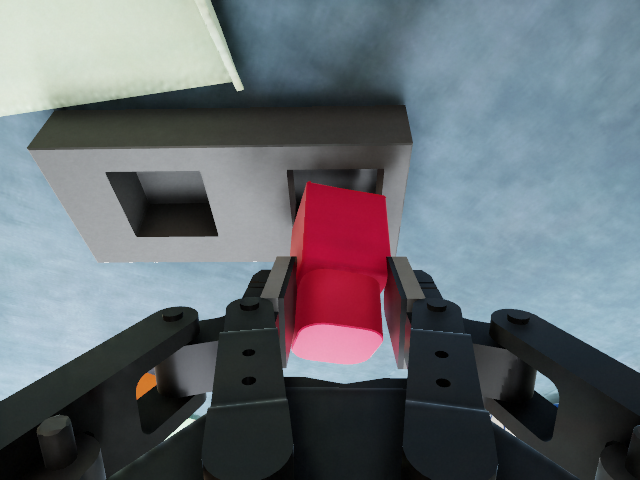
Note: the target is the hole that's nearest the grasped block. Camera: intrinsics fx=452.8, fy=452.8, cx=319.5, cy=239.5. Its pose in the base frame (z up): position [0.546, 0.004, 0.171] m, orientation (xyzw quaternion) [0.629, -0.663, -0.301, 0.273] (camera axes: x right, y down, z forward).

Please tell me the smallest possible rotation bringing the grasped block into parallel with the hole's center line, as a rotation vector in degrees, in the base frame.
[1, 4, 0]
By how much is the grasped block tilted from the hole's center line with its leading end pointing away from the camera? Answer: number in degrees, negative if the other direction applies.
-4
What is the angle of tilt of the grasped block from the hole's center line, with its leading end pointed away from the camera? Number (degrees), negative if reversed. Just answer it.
-4
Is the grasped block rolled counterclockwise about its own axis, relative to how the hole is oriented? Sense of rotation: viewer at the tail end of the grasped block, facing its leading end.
no
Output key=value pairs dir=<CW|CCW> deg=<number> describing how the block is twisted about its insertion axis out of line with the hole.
dir=CW deg=15
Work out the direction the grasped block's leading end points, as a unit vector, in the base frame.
[0.06, -0.01, -1.00]
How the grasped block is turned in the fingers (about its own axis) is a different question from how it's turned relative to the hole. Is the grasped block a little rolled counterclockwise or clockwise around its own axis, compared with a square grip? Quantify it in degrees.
clockwise, 15°
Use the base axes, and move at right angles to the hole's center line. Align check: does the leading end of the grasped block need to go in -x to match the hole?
no
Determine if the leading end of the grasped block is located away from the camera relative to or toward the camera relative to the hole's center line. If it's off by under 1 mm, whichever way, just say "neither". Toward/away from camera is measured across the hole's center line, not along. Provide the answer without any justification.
away
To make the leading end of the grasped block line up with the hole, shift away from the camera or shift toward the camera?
toward
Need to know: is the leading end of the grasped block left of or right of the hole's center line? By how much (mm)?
right, 0.5 mm
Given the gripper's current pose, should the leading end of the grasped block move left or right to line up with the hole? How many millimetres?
left, 0.5 mm
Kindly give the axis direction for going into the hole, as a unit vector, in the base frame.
[0.00, 0.00, -1.00]
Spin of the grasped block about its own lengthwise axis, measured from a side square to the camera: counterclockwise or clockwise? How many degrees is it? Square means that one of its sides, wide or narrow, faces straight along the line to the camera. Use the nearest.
clockwise, 15°
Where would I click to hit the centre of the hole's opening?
(335, 204)
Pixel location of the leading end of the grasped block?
(336, 214)
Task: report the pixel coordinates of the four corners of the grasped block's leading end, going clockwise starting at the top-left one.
(307, 180), (386, 195), (361, 243), (291, 231)
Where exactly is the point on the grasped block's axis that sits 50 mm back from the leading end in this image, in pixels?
(336, 324)
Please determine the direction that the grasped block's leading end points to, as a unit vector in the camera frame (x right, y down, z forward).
[0.02, -0.78, 0.62]
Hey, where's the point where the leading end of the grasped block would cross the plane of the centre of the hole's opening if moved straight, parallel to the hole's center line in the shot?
(336, 207)
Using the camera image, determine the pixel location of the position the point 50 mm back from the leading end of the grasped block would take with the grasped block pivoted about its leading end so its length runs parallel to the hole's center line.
(337, 319)
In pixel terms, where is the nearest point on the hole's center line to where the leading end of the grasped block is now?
(335, 211)
